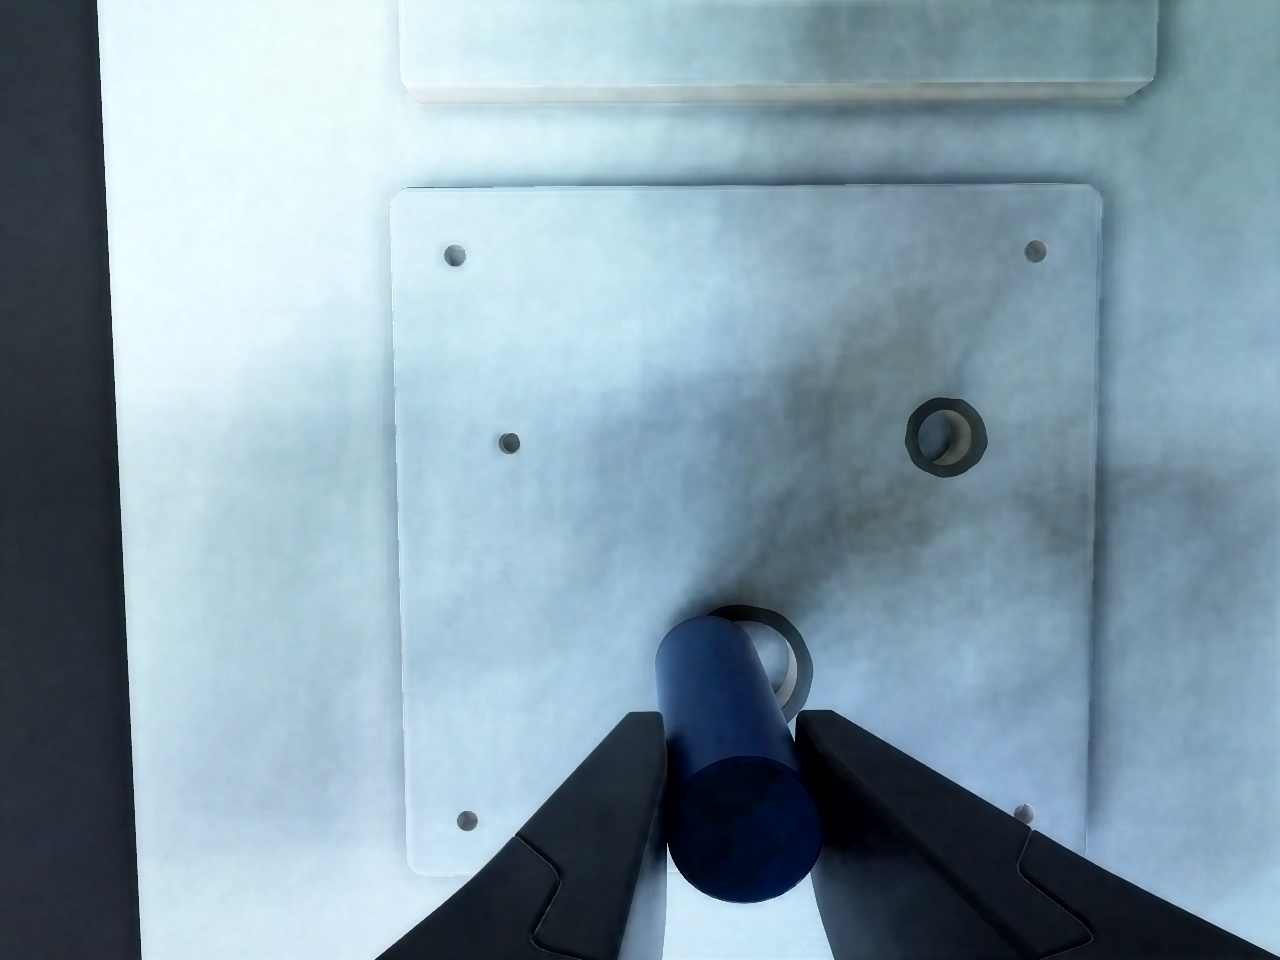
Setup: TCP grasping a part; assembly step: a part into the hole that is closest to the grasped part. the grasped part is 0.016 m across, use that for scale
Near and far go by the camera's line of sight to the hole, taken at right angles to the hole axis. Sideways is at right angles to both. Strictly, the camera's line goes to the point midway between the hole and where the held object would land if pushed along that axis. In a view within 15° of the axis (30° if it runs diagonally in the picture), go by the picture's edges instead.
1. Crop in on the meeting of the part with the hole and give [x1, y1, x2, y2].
[540, 570, 880, 910]
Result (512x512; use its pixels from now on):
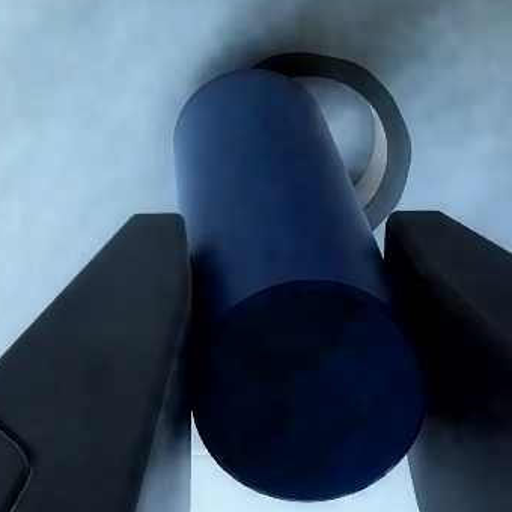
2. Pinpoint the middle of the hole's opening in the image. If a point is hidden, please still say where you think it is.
(308, 155)
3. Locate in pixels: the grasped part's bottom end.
(250, 142)
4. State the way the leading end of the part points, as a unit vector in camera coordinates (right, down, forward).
[-0.01, -0.14, 0.99]
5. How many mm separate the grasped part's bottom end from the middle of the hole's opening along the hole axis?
4.0 mm
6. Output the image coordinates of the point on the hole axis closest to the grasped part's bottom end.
(313, 166)
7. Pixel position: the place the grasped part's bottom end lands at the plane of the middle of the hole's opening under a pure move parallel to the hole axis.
(247, 132)
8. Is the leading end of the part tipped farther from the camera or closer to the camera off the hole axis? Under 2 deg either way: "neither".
Closer
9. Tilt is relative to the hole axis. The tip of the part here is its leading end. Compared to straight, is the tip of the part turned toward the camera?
Yes
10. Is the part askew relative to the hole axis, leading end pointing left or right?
Right
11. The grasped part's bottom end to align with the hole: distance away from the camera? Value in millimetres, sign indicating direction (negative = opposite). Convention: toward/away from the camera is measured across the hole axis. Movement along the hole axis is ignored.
4.7
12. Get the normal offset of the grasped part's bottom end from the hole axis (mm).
7.0 mm
